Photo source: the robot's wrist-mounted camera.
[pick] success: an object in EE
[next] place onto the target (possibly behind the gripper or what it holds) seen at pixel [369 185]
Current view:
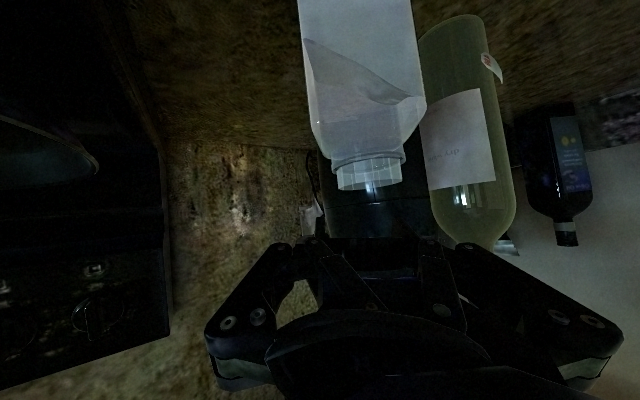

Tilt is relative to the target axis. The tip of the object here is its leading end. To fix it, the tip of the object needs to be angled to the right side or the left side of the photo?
It needs to be angled to the left side.

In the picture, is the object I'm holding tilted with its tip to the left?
No

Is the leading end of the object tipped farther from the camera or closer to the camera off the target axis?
Farther

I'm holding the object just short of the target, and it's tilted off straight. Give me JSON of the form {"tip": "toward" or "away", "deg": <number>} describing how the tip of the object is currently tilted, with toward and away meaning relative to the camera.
{"tip": "away", "deg": 8}

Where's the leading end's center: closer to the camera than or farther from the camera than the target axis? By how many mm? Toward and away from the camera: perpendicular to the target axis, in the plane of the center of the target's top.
Unclear from this view: somewhere between 14 mm closer and 12 mm farther. A closer look or another angle would help.
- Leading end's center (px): (362, 238)
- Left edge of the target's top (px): (338, 189)
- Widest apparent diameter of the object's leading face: 78 px
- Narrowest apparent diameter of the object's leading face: 1 px
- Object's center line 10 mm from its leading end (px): (362, 252)
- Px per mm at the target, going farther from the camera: 0.2
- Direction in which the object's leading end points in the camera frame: [-0.01, -0.98, 0.20]
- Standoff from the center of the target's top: 39 mm
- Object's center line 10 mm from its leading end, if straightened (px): (363, 252)
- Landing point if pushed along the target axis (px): (355, 185)
